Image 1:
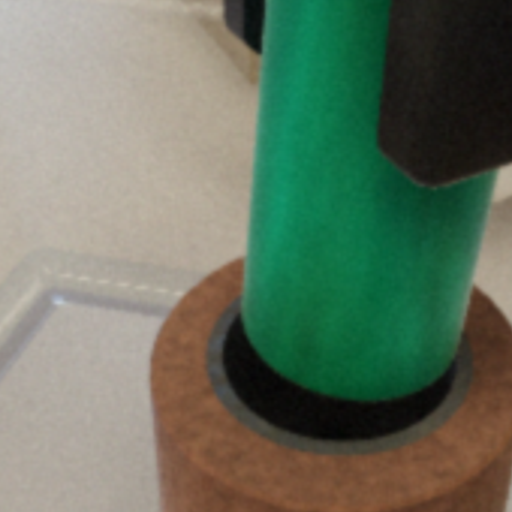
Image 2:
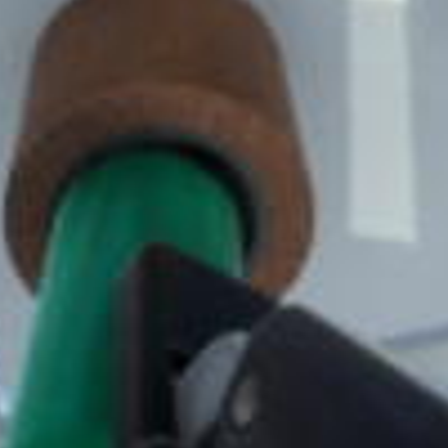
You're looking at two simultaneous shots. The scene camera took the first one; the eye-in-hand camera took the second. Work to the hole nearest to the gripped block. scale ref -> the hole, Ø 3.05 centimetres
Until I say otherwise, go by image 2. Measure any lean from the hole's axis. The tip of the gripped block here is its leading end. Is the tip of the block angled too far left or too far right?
Too far right
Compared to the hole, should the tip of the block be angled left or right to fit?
Left.
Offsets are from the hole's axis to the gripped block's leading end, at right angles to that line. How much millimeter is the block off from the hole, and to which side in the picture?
2 mm to the left
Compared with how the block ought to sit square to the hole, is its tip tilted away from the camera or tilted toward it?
Away from the camera
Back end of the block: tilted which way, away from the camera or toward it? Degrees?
Toward the camera, 4°
